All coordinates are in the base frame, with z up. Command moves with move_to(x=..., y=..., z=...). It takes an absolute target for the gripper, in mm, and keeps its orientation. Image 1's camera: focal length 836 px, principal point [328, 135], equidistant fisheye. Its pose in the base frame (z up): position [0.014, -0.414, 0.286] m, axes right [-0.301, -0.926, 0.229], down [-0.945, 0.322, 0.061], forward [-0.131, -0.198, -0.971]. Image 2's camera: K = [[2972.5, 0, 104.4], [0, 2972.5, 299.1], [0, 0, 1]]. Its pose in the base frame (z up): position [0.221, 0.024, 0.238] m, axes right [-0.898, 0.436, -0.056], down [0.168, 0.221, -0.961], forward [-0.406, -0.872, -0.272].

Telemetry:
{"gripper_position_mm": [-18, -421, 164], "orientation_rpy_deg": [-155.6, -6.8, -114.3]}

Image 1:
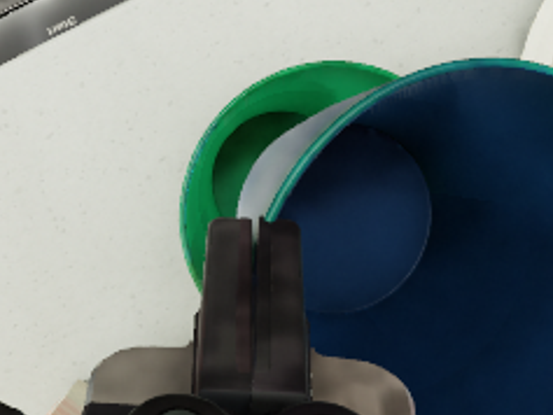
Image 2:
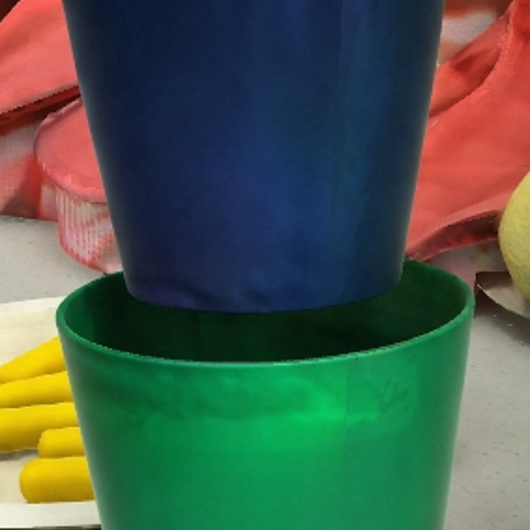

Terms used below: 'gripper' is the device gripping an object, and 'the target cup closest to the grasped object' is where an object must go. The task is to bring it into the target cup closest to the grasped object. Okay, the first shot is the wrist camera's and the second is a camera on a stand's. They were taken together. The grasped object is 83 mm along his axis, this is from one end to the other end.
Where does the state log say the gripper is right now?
[-18, -421, 164]

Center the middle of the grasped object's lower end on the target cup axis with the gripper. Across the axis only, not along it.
move_to(x=-18, y=-421, z=164)
